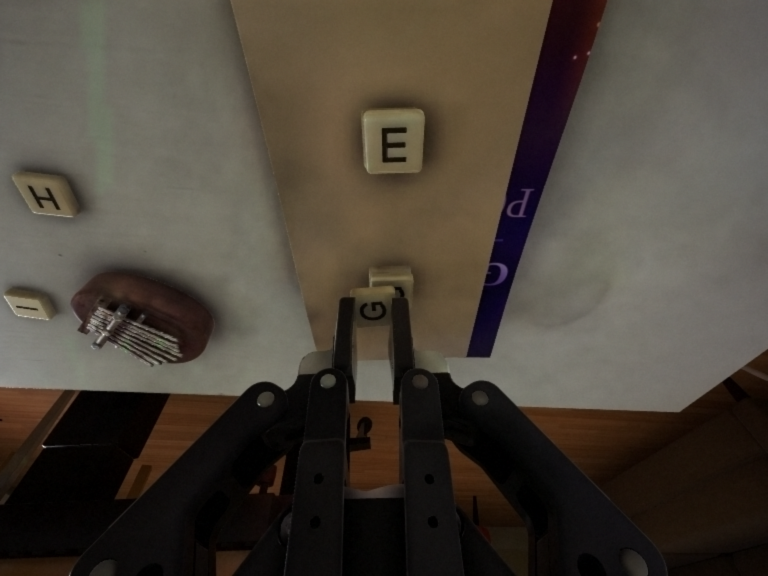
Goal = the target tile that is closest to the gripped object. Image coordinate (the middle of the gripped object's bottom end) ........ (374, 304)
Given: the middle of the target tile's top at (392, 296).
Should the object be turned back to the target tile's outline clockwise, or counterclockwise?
clockwise
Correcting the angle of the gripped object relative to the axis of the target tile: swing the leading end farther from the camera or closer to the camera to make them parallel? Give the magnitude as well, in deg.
Closer, 6°
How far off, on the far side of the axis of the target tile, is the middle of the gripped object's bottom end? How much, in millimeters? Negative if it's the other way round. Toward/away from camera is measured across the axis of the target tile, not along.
-0.8
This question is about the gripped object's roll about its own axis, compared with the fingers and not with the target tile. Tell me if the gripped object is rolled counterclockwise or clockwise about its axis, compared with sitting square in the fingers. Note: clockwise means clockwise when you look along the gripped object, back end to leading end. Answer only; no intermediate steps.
Counterclockwise
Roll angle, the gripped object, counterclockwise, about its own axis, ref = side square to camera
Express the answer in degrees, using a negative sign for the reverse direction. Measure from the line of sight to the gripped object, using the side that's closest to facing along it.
6
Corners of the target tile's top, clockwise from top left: (370, 280), (414, 279), (412, 310), (371, 311)
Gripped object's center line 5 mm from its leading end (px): (374, 311)
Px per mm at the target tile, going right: 2.2
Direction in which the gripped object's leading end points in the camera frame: [-0.02, -0.58, 0.81]
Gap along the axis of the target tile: 5.6 mm
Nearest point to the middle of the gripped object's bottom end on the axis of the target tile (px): (392, 304)
